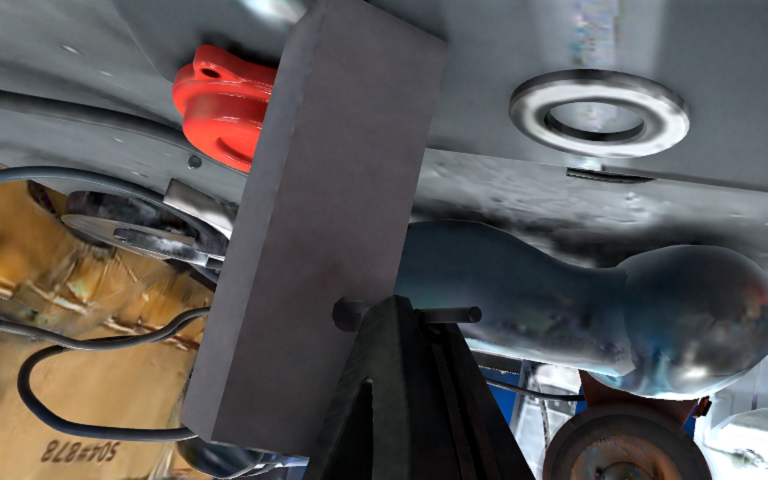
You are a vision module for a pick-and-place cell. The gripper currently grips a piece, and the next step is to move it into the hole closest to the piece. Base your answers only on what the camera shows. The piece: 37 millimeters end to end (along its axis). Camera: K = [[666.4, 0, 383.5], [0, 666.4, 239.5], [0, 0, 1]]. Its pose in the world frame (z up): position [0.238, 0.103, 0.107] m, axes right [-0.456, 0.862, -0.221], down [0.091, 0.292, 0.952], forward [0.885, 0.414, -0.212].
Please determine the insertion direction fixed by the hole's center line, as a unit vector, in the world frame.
[1.00, 0.00, 0.00]
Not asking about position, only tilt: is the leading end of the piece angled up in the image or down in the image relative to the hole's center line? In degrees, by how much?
Down, 1°
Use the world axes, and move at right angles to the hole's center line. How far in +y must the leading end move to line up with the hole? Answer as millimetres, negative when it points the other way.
-3.9
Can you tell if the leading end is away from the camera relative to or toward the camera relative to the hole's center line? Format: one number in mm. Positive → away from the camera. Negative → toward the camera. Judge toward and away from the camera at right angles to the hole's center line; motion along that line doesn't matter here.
3.9
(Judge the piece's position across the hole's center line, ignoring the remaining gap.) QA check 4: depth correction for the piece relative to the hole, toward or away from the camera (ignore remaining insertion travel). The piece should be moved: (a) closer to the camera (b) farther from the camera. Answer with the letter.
a
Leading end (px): [369, 317]
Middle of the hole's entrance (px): [349, 314]
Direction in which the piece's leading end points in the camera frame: [-0.46, 0.11, 0.88]
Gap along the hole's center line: 1.1 mm
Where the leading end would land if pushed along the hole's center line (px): [367, 317]
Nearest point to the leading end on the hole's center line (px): [351, 314]
